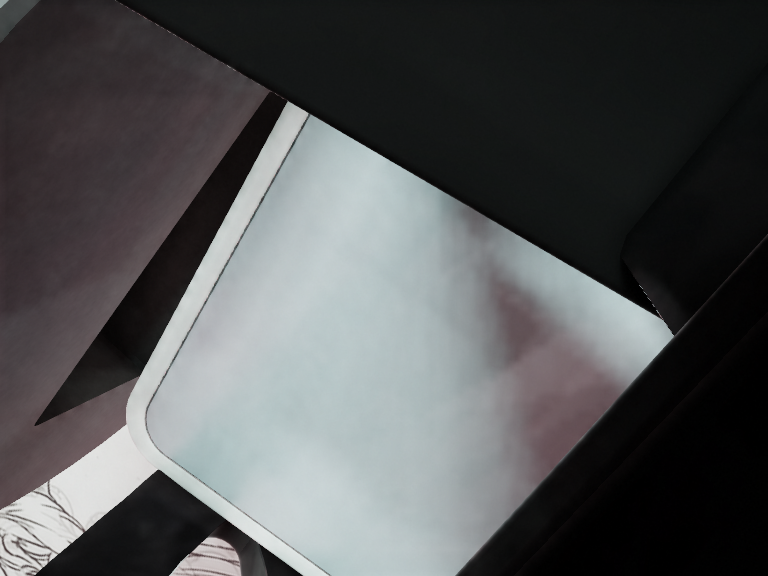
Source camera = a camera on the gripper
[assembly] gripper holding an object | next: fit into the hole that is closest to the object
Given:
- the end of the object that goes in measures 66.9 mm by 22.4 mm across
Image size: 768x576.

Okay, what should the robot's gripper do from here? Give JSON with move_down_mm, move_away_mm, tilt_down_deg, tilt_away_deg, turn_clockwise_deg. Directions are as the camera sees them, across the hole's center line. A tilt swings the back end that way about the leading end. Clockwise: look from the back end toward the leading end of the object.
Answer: {"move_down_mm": 0.2, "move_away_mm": 1.6, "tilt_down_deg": 6, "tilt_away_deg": -1, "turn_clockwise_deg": 7}

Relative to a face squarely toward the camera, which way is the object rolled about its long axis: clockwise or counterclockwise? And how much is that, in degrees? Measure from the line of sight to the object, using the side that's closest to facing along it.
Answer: 25 degrees counterclockwise
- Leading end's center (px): (249, 221)
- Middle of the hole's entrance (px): (232, 208)
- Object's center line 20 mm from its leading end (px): (373, 308)
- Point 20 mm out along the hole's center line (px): (343, 306)
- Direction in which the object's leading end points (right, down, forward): [-0.82, -0.57, 0.06]
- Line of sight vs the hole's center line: 73 degrees
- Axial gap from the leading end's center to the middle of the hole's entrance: 3 mm
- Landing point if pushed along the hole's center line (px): (230, 205)
